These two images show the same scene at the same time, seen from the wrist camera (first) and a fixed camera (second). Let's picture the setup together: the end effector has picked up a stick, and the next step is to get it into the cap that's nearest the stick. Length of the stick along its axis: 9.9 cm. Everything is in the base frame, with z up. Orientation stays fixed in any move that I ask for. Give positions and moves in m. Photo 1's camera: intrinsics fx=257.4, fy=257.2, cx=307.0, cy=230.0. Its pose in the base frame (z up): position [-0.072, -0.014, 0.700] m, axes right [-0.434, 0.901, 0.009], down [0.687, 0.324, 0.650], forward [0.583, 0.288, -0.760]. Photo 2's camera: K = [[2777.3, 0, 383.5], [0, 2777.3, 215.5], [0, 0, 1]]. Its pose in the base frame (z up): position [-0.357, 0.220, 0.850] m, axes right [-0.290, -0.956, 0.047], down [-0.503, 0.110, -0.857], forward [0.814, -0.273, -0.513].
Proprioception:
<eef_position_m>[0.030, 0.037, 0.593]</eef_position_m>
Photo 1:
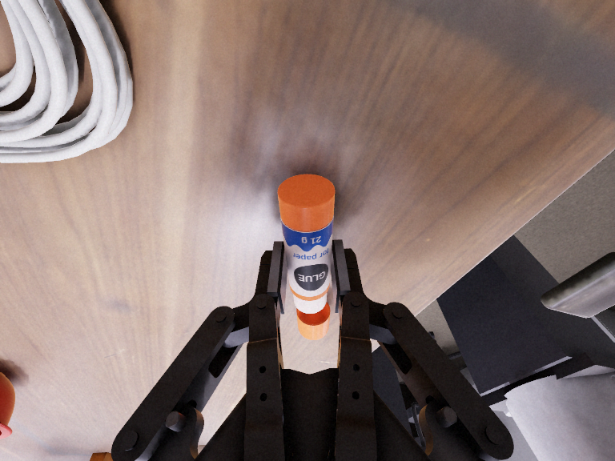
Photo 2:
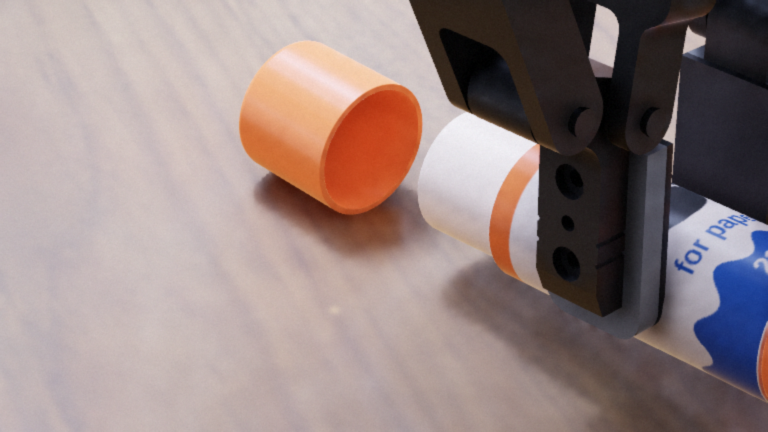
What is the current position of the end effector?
[0.030, 0.037, 0.593]
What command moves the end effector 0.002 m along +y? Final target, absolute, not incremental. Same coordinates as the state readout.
[0.030, 0.039, 0.593]
